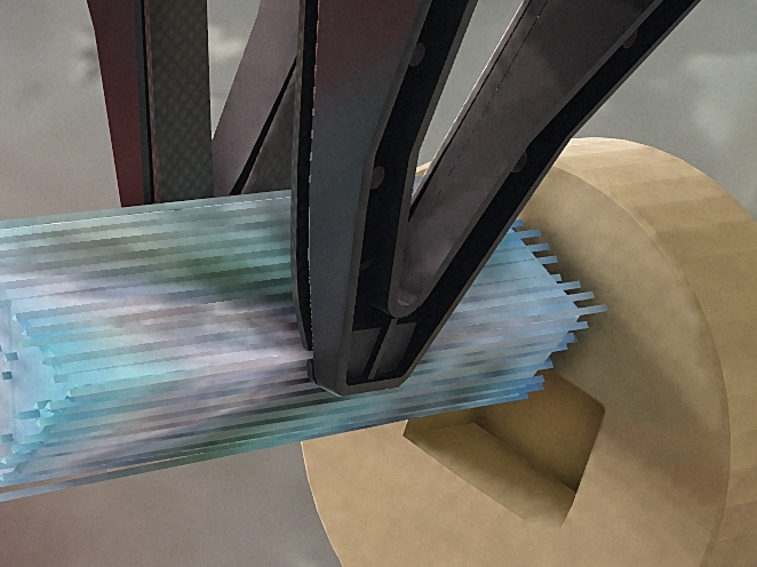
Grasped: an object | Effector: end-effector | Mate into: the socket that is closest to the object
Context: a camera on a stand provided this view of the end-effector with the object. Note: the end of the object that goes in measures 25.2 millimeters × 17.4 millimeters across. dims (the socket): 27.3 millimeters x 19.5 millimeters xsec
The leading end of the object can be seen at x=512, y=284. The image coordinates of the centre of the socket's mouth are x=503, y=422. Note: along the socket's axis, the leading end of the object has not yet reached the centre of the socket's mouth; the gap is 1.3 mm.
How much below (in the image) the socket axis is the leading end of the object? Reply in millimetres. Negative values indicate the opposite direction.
-17
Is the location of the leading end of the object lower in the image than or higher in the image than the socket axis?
Higher
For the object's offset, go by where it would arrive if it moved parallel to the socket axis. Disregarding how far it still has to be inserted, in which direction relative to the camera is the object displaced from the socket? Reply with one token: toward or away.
toward
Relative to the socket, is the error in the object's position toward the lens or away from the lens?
Toward the lens
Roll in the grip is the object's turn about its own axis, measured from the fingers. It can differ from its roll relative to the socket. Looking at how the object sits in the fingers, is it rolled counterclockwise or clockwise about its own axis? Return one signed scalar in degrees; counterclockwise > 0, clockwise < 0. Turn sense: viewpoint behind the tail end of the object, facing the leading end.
-23
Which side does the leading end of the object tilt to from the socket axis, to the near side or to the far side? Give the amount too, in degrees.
1° to the far side
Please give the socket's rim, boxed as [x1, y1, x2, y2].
[401, 302, 608, 543]
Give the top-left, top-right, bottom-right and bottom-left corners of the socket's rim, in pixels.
x=449, y=302, x=608, y=406, x=557, y=543, x=401, y=437
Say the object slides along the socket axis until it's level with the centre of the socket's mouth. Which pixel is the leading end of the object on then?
x=519, y=283
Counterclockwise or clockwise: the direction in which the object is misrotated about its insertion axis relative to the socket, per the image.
clockwise
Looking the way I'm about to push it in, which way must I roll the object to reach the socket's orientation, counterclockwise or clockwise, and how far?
Counterclockwise, 18°.
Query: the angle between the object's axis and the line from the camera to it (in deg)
38
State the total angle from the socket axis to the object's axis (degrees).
1
